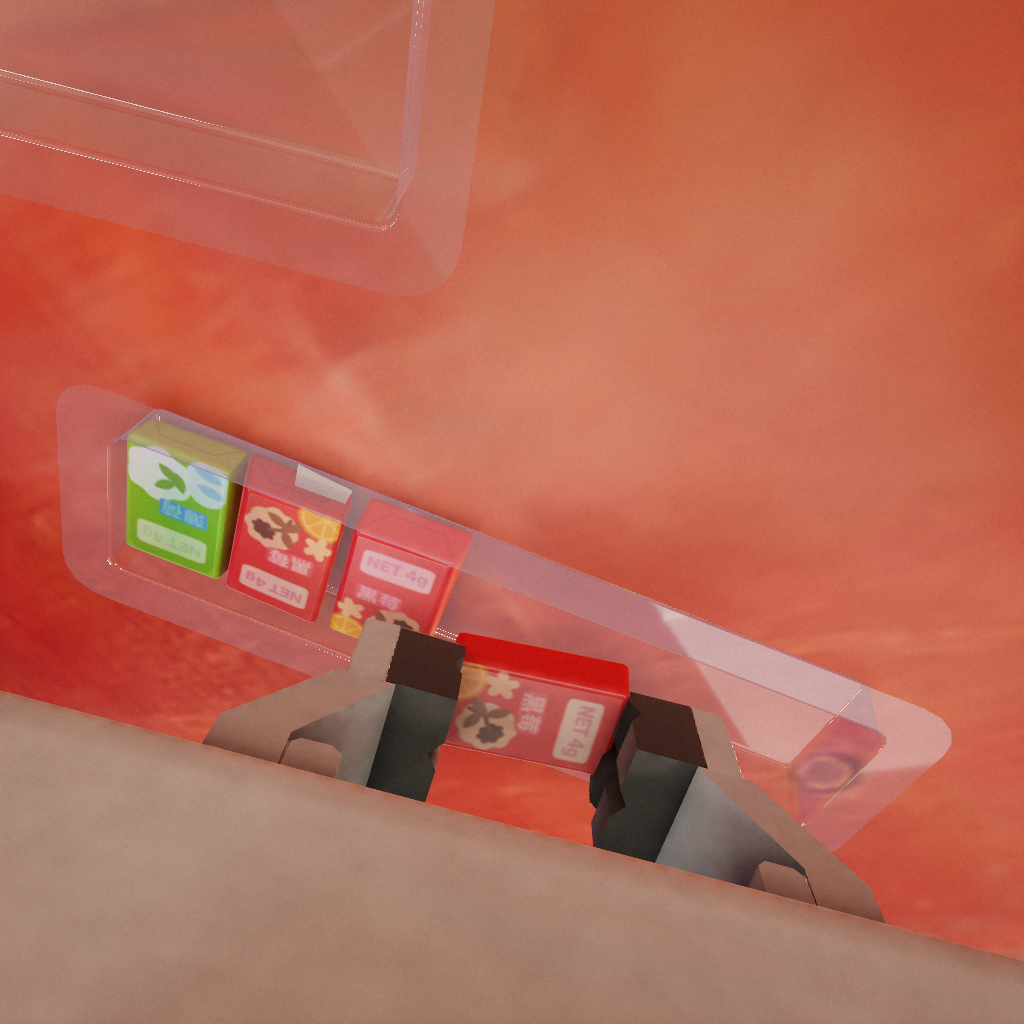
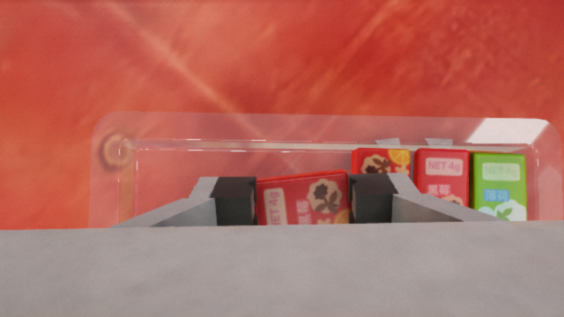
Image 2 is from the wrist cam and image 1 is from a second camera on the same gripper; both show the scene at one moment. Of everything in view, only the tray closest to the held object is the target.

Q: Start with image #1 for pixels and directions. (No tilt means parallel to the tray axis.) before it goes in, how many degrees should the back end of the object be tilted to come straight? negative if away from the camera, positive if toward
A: -11°
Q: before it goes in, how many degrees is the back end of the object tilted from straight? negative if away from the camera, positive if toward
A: +11°
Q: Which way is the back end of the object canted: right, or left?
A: It's canted right.
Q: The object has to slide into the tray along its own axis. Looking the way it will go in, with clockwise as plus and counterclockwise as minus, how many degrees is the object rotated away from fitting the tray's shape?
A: -8°
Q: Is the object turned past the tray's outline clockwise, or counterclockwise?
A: counterclockwise
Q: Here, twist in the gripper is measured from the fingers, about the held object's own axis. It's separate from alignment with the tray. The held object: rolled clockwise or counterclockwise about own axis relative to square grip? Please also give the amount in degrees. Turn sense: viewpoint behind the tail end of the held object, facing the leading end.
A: 5° counterclockwise
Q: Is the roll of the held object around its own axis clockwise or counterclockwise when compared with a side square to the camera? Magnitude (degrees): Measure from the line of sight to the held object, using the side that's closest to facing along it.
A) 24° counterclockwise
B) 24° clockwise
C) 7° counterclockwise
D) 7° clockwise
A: D
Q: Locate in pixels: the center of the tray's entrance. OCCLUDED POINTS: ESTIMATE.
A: (477, 646)
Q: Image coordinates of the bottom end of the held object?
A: (533, 687)
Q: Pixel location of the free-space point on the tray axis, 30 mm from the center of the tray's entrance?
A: (419, 813)
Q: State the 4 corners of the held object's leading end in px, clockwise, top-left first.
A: (458, 627), (631, 662), (603, 744), (440, 711)
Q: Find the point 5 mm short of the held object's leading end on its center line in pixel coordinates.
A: (531, 710)
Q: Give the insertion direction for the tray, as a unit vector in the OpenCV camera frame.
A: [0.23, -0.62, 0.75]
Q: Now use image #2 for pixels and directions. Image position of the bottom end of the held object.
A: (302, 202)
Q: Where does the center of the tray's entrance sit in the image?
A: (334, 192)
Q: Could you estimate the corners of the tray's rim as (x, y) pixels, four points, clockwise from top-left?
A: (121, 139), (535, 146), (537, 243), (117, 242)
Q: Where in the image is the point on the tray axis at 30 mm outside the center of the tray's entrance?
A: (357, 195)
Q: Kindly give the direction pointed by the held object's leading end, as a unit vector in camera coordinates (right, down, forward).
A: [0.03, -0.13, 0.99]
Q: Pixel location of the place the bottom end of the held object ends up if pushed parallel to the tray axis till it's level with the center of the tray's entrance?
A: (300, 202)
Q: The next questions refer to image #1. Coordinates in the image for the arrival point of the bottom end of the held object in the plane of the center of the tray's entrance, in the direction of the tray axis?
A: (541, 658)
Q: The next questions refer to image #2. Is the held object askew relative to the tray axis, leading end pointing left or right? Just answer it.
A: Right
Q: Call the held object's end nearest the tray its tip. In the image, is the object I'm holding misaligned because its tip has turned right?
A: Yes
